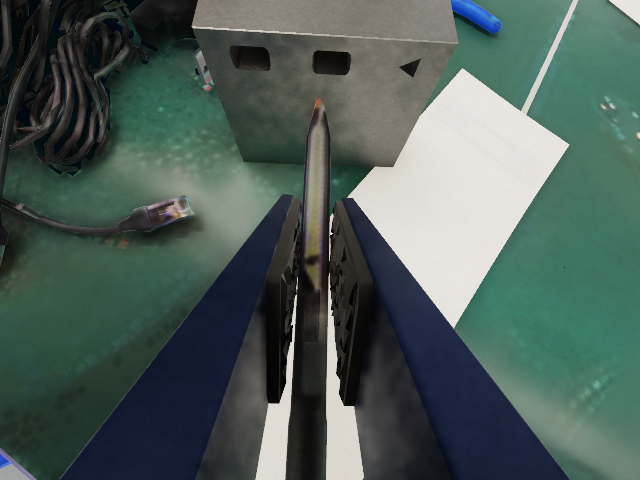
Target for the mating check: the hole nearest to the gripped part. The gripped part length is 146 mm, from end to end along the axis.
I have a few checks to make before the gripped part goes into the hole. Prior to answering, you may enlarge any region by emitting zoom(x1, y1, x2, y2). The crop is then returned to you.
zoom(240, 0, 420, 180)
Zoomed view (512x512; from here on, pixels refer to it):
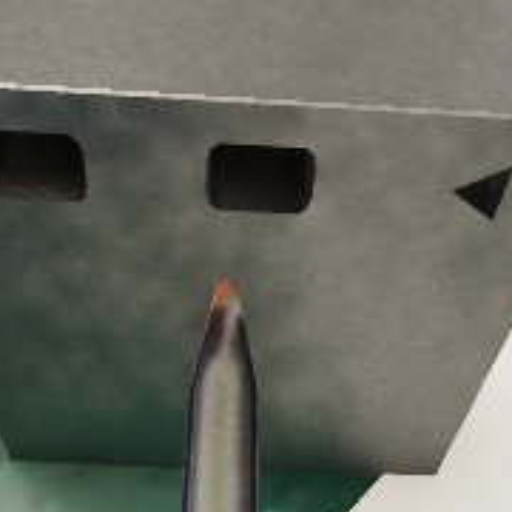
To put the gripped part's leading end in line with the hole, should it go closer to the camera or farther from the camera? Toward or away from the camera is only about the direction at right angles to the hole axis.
Closer
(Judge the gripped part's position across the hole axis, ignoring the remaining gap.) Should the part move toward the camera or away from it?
toward
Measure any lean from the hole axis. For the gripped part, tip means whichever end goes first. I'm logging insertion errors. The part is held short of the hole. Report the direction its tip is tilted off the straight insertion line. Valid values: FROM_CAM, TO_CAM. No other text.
TO_CAM
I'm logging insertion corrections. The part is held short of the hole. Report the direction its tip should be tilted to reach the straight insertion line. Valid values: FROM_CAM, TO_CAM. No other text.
FROM_CAM
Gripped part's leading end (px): (227, 282)
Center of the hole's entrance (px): (260, 180)
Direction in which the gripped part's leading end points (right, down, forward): [0.03, -0.96, 0.29]
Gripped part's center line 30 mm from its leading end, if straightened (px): (222, 457)
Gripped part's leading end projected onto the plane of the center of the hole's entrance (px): (229, 216)
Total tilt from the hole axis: 2°
